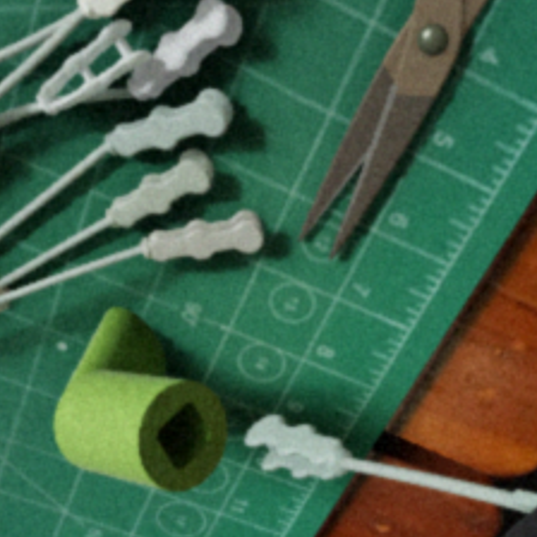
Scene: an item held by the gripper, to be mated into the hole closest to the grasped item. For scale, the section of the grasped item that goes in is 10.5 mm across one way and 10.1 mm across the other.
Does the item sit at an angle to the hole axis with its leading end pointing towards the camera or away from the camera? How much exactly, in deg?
away, 11 degrees

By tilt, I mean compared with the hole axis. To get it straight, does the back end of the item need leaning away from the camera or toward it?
Away from the camera

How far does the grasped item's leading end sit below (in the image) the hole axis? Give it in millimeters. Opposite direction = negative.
-2.5

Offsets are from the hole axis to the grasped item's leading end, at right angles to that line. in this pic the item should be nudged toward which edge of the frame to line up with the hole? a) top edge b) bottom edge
b

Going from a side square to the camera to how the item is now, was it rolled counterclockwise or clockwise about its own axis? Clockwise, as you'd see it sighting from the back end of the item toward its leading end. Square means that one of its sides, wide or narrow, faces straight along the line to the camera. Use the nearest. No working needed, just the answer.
clockwise

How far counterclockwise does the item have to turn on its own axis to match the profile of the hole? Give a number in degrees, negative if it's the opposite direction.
-1

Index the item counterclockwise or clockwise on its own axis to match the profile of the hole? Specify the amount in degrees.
clockwise, 1 degree

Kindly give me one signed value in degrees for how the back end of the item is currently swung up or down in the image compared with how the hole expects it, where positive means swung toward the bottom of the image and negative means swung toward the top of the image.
+5°

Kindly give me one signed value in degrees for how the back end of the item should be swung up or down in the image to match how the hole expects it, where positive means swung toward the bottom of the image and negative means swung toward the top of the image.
-5°
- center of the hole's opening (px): (184, 436)
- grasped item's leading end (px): (263, 440)
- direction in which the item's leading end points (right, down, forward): [-0.65, -0.13, 0.75]
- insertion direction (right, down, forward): [-0.79, -0.09, 0.61]
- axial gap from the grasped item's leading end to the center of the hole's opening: 27.6 mm
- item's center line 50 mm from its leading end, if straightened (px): (437, 471)
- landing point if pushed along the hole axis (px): (187, 426)
